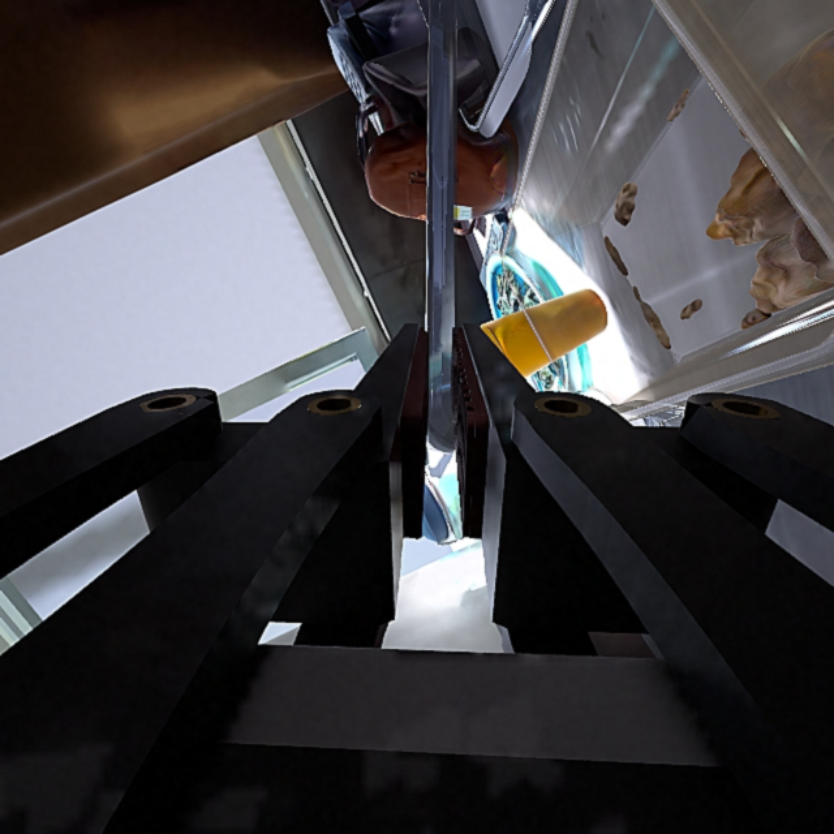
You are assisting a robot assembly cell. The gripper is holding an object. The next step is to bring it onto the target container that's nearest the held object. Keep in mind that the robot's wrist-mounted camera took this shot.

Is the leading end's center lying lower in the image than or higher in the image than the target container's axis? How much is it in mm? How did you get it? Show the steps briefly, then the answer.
Leading end at (446, 320), target container at (591, 281)
Gap along the axis ≈ 94.2 mm
Pushed straight on, it lands at (589, 252)
Its miss has a component of 26.2 px toward the top of the picture
Scale that way ≈ 1.66 px/mm
Offset = 26.2 / 1.66 = 15.8 mm
Final answer: Higher, 15.8 mm
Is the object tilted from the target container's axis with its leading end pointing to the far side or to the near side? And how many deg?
Near side, 7°
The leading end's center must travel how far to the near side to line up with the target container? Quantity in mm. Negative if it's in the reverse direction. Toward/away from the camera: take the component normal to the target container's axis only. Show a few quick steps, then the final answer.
Leading end at (446, 320), target container at (591, 281)
Gap along the axis ≈ 94.2 mm
Pushed straight on, it lands at (589, 252)
Its miss has a component of 9.0 px to the near side
Scale that way ≈ 0.88 px/mm
Offset = 9.0 / 0.88 = 10.2 mm
Final answer: -10.2
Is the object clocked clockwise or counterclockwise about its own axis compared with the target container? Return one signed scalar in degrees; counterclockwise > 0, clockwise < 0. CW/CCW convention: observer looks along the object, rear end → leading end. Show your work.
Across its leading end, its midline runs from (446, 472) to (447, 188)
Matched to the target container, that would run from (445, 472) to (447, 183)
So it's rolled about 3° counterclockwise
Final answer: 3
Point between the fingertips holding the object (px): (440, 363)
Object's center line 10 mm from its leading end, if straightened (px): (431, 327)
